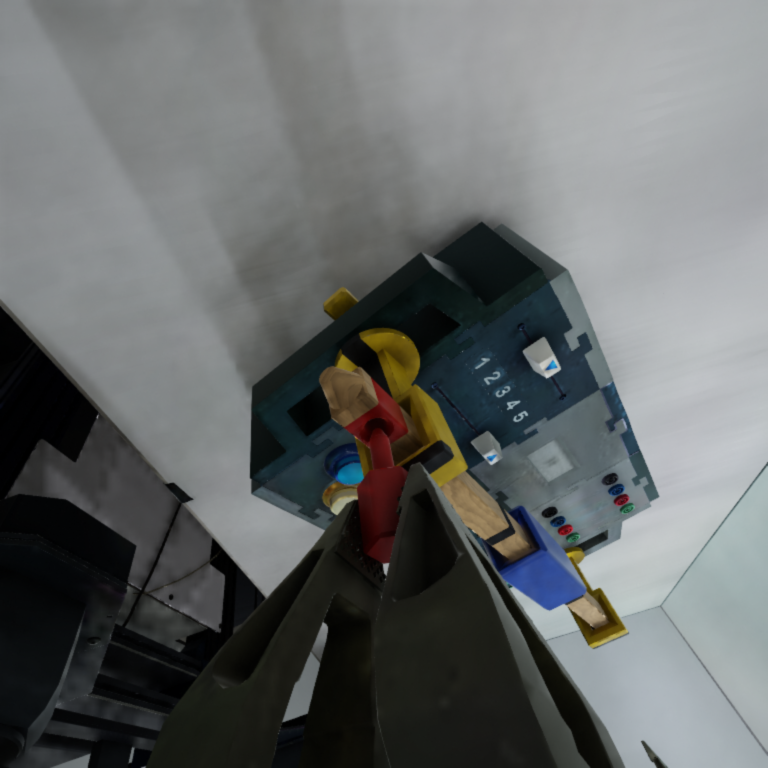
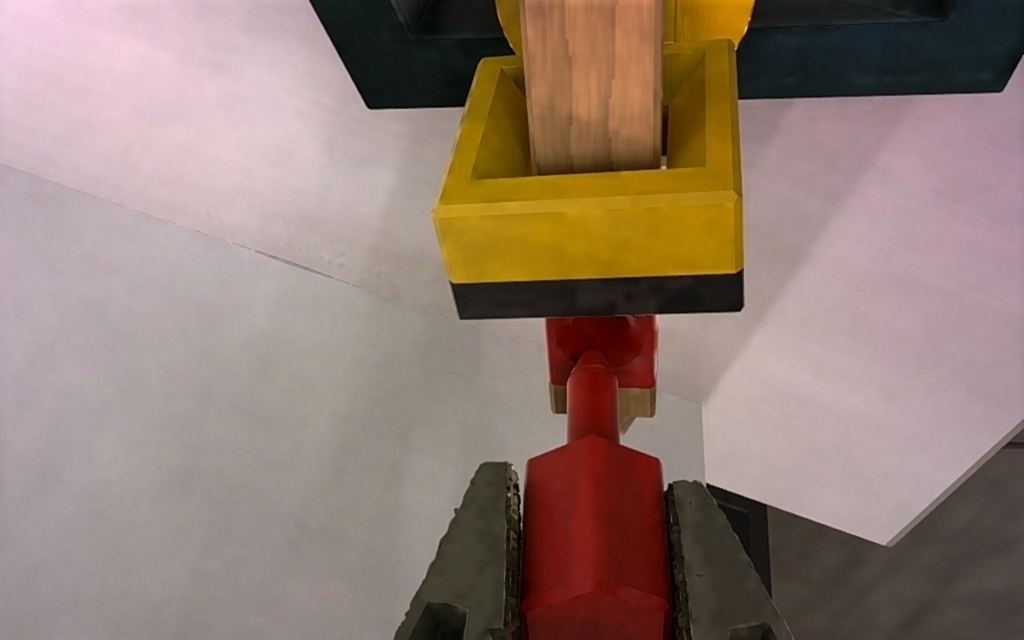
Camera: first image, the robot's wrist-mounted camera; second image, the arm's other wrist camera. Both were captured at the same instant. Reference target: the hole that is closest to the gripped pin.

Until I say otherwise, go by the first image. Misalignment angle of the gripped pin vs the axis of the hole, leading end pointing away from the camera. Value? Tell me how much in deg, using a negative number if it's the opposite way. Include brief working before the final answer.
If it were straight, the gripped pin would be seen about 47° from end-on
It's seen about 48° from end-on
Its tail end leans 48 - 47 = 1° away from the camera, so its leading end points toward the camera
Final answer: -1

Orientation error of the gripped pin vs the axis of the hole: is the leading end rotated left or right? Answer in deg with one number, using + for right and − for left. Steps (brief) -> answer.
Leading end at (377, 430)
30 mm back along its center line: (389, 504)
If it were straight, that would be at (397, 501)
The difference has a component of 8.3 px left
At about 3.33 px/mm, that's 8.3 / 3.33 = 2.5 mm
Its tail end leans asin(2.5 / 30) = 5° that way, so its leading end points right
Final answer: 5

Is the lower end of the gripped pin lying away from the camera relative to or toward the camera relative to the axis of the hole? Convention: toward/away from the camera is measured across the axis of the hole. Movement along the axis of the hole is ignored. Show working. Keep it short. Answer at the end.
The first image: leading end at (377, 430), hole at (376, 430)
The second image: leading end at (592, 357), hole at (599, 337)
Let g be the gap along the axis, d the offset away from the first image's camera, and s the offset to the right in the first image
s ≈ 0.1 mm
In the first image it looks 0.2 mm out along the axis: 0.73 g + 0.68 d = 0.2
In the second image it looks 3.0 mm out along the axis: 0.68 g - 0.7 d - 0.23 s = 3.0
Solving: g = 2.3 mm, d = -2.1 mm
Final answer: toward
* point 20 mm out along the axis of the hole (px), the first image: (389, 473)
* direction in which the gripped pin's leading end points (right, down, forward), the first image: [-0.14, -0.65, 0.74]
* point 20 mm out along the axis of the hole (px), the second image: (588, 442)
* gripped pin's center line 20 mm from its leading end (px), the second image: (593, 466)
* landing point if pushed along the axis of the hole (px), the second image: (593, 346)
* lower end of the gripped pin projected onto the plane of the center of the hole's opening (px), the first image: (376, 426)

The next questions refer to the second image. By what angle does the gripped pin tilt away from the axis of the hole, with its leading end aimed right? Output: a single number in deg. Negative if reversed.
-5
